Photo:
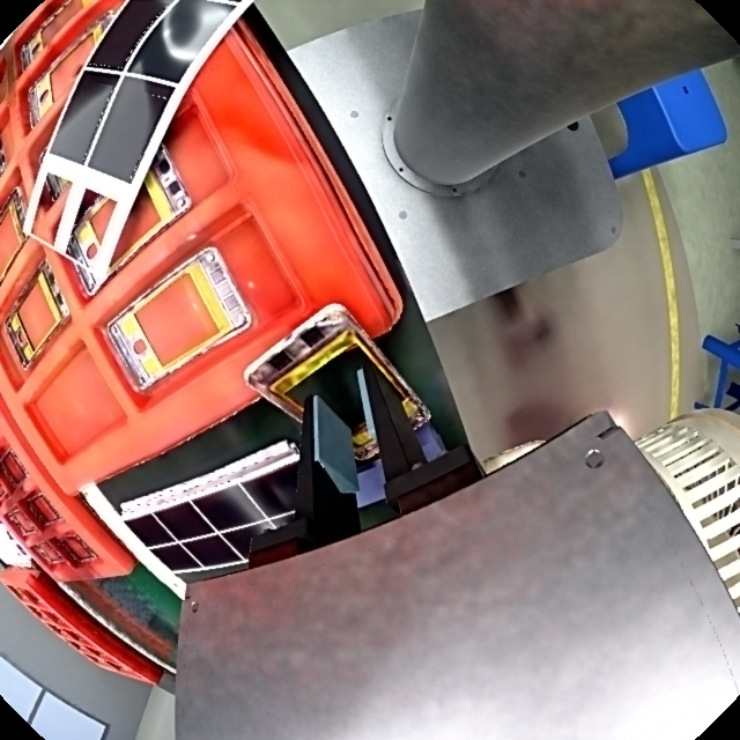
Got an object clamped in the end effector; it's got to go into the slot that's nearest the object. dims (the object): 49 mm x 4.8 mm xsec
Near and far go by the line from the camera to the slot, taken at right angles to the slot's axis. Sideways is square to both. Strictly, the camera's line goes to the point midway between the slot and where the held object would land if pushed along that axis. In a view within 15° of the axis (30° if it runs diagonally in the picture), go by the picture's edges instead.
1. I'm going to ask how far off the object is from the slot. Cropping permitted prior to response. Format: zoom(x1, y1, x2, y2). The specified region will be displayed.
zoom(230, 230, 550, 550)
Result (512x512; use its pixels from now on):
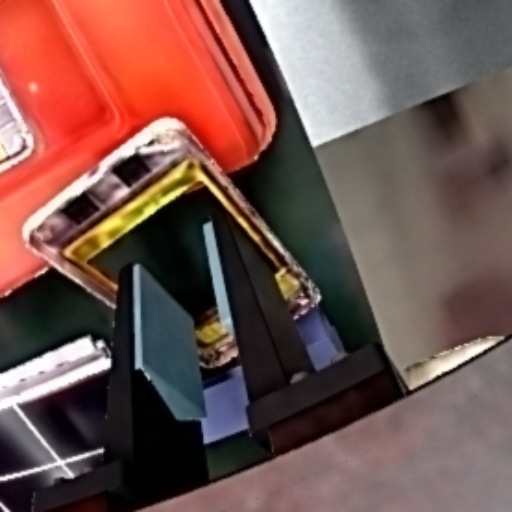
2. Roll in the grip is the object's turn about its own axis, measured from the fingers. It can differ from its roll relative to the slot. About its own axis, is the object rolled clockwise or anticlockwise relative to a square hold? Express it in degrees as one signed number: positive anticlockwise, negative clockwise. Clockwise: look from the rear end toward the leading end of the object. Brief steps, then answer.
Across its leading end, its midline runs from [212, 364] to [318, 297]
Square in the fingers, that would run from [210, 359] to [320, 302]
So it's rolled about 6° anticlockwise
So: 6
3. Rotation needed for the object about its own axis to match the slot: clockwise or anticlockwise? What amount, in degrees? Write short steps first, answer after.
Across its leading end, its midline runs from [212, 364] to [318, 297]
Matched to the slot, that would run from [210, 358] to [321, 303]
So it's rolled about 7° anticlockwise
So: Clockwise, 7°
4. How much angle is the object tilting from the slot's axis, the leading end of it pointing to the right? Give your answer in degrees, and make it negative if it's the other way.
6
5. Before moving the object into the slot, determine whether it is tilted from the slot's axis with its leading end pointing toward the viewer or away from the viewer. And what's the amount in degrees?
Away, 2°
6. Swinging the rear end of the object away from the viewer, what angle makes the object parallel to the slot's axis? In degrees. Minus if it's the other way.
2
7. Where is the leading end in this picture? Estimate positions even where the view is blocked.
[264, 332]
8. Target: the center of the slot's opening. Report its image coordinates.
[222, 362]
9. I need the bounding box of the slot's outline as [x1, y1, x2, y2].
[161, 325, 288, 396]
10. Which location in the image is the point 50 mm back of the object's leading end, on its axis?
[190, 267]
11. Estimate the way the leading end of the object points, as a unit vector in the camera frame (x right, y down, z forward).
[0.48, 0.52, 0.70]
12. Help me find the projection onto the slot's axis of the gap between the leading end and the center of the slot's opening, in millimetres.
10.0 mm
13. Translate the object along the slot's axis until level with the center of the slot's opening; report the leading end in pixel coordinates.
[274, 344]
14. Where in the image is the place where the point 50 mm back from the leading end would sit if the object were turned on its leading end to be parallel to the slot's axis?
[201, 251]
